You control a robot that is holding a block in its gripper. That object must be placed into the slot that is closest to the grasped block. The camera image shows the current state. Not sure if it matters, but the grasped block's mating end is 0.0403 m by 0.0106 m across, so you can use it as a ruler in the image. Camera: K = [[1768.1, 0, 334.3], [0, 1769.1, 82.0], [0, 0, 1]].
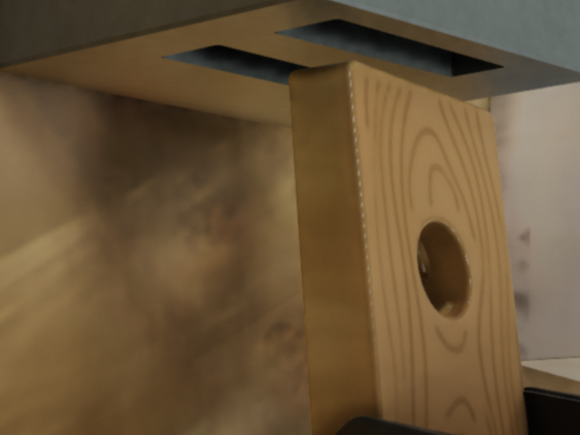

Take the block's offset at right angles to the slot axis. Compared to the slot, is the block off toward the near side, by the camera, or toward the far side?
Toward the far side, 5.8 mm.
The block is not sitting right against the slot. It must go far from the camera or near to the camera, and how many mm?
Near to the camera, by 5.8 mm.
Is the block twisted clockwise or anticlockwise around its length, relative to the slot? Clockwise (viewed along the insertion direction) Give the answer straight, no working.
clockwise
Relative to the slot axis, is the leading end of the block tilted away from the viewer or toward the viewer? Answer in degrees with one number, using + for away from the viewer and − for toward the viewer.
4
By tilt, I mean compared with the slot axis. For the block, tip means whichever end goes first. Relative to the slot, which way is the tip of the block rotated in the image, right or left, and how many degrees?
Left, 3 degrees
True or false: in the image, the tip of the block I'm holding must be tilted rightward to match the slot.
True
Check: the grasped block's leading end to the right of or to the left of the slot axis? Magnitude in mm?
left, 0.1 mm
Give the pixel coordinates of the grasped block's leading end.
(397, 86)
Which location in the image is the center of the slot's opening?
(396, 50)
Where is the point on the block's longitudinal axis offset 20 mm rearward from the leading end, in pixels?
(408, 221)
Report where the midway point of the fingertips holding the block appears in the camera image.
(417, 425)
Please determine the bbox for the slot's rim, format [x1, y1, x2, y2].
[272, 18, 509, 77]
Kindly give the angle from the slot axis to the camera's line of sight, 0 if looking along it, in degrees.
77°
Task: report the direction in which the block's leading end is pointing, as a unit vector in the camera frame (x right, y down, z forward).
[-0.07, -0.96, 0.27]
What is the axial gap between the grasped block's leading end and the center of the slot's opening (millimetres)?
4.0 mm
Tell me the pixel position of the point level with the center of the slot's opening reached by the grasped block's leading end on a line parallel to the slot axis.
(396, 59)
